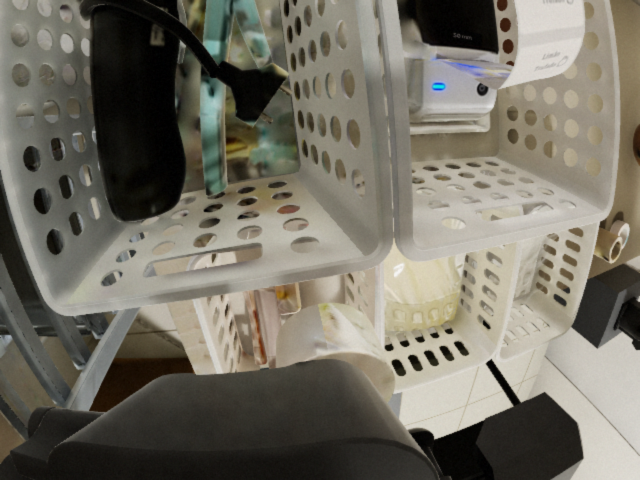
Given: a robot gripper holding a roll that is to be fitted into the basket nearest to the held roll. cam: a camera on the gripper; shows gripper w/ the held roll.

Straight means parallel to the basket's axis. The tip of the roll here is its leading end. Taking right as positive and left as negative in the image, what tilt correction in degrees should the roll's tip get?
-2°

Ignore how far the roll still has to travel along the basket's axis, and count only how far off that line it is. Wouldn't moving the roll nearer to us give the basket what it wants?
No

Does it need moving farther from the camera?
Yes.
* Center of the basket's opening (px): (296, 347)
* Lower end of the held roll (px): (326, 344)
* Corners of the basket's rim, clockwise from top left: (186, 256), (377, 233), (372, 401), (239, 421)
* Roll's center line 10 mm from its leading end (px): (328, 355)
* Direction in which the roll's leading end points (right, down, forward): [-0.12, -0.35, 0.93]
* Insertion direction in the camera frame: [-0.16, -0.35, 0.92]
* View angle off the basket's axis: 40 deg
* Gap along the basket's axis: 25.9 mm
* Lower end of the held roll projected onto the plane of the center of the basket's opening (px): (319, 320)
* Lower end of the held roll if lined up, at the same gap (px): (300, 372)
